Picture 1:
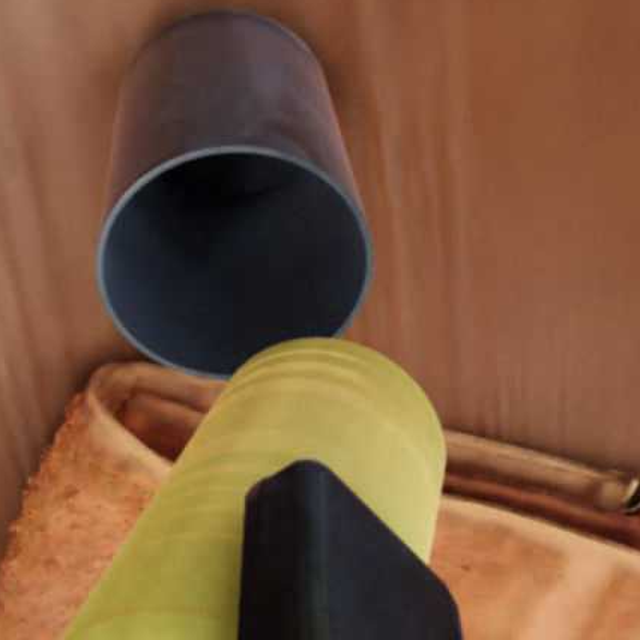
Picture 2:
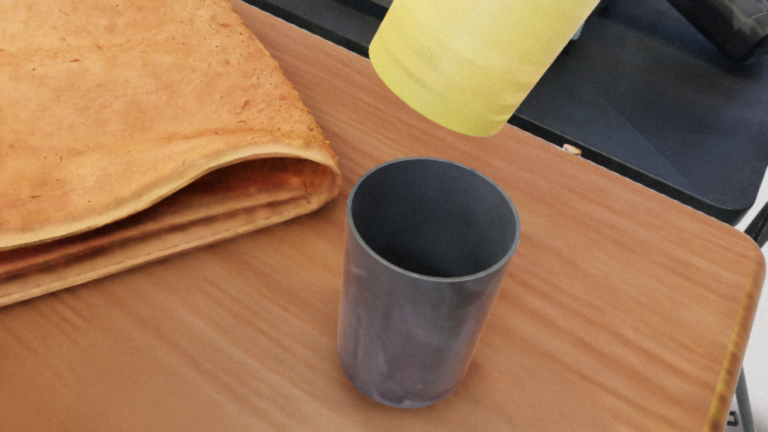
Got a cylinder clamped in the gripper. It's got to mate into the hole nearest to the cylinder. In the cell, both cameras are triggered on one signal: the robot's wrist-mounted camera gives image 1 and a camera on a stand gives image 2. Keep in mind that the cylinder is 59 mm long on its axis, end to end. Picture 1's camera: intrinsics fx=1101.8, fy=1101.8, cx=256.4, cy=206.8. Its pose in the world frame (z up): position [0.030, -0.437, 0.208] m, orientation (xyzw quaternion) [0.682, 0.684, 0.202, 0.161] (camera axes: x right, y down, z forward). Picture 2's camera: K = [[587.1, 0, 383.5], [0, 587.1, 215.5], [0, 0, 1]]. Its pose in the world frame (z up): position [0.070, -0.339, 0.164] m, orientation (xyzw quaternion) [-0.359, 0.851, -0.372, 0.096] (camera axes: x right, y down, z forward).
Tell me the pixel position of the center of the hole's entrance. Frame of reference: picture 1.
(235, 270)
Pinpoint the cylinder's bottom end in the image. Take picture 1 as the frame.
(327, 446)
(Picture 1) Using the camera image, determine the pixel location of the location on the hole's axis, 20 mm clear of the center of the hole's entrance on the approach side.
(240, 347)
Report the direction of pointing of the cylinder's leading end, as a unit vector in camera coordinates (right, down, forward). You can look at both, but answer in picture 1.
[0.24, -0.26, 0.93]
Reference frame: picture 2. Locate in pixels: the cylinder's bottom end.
(436, 85)
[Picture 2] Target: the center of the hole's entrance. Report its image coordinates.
(434, 212)
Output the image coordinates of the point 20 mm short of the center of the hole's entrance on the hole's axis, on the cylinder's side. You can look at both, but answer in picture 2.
(448, 149)
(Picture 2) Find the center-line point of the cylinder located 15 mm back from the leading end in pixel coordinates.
(481, 17)
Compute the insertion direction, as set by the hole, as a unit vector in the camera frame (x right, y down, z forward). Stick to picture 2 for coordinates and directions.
[-0.10, 0.70, 0.70]
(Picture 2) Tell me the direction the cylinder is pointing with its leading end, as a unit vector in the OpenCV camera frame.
[-0.47, 0.67, 0.58]
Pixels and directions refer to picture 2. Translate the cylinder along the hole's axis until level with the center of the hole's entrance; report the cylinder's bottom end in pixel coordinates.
(408, 231)
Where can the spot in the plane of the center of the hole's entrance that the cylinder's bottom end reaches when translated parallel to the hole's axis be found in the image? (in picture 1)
(298, 268)
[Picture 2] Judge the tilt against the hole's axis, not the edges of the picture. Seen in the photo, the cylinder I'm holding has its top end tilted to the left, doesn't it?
No
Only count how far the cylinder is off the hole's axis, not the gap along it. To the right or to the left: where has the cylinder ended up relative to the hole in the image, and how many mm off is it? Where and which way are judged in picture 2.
To the left, 5.2 mm
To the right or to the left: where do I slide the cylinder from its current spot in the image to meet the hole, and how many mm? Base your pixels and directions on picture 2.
To the right, 5.2 mm
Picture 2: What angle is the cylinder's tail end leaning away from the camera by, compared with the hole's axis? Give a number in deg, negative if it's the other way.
8
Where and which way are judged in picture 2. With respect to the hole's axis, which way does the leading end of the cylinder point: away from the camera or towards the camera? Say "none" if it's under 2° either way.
Towards
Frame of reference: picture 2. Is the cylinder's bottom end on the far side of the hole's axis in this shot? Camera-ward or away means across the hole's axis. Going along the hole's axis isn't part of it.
No
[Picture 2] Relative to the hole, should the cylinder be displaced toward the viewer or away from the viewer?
Away from the viewer
